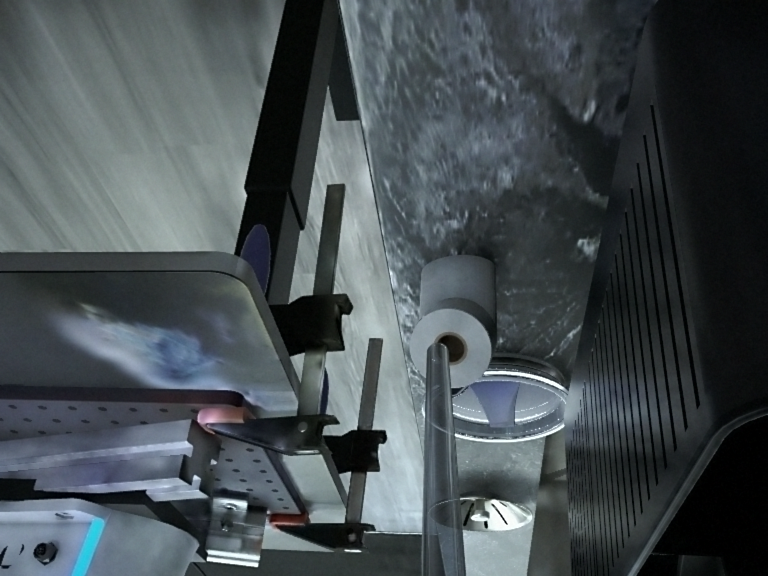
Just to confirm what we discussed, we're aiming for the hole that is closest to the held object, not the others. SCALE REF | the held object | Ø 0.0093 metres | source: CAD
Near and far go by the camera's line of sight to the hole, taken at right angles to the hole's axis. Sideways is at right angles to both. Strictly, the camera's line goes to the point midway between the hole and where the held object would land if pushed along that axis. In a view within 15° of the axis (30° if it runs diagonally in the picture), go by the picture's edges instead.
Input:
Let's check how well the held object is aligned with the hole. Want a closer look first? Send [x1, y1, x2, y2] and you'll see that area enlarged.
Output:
[390, 290, 490, 390]
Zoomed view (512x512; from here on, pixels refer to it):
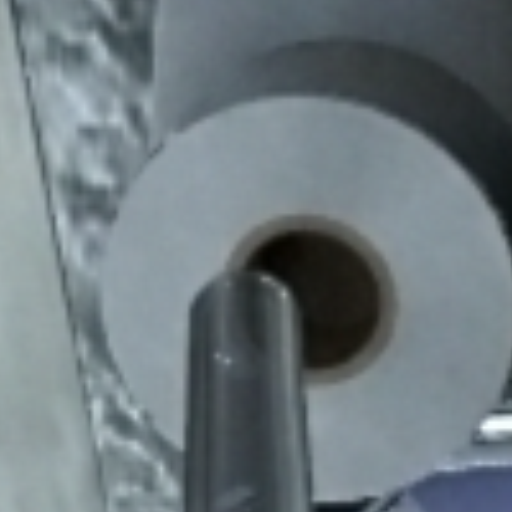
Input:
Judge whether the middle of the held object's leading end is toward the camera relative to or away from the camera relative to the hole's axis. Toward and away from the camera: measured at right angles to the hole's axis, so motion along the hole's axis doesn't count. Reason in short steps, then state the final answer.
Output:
Leading end at (243, 323), hole at (307, 300)
Gap along the axis ≈ 6.9 mm
Pushed straight in, it lands at (258, 299)
Its miss has a component of 24.1 px away from the camera
Scale that way ≈ 11.14 px/mm
Offset = 24.1 / 11.14 = 2.2 mm
Answer: Away
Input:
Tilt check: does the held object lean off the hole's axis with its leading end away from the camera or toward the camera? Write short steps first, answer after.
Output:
Leading end at (243, 323)
30 mm back along its center line: (246, 428)
If it were straight, that would be at (169, 442)
The difference has a component of 48.9 px toward the camera
At about 12.26 px/mm, that's 48.9 / 12.26 = 4.0 mm
Its back end leans asin(4.0 / 30) = 8° that way, so its leading end points away from the camera
Answer: Away
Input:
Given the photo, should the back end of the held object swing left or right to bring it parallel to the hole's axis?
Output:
Left
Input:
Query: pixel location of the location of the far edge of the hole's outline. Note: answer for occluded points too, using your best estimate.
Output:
(272, 360)
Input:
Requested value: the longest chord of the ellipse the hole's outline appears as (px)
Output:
149 px
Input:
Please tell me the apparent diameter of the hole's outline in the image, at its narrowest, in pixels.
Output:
138 px
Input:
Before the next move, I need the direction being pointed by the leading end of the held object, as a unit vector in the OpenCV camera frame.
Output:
[0.06, -0.18, 0.98]
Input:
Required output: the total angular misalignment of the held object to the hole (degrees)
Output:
11°
